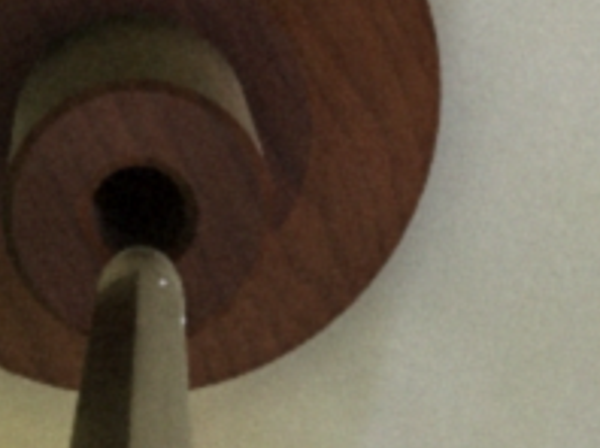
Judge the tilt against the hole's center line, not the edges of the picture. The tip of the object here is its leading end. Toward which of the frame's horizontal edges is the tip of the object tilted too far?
Toward the bottom edge
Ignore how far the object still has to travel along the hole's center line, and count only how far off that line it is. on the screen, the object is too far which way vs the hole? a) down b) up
a
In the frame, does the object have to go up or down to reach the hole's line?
It has to go up in the frame.
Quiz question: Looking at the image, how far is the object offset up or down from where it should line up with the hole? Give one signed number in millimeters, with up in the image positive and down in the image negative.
-2.8 mm
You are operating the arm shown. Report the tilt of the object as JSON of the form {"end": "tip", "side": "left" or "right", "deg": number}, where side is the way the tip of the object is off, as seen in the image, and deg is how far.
{"end": "tip", "side": "right", "deg": 2}
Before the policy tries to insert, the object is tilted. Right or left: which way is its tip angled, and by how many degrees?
Right, 2 degrees
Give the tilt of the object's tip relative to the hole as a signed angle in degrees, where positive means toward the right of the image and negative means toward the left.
+2°
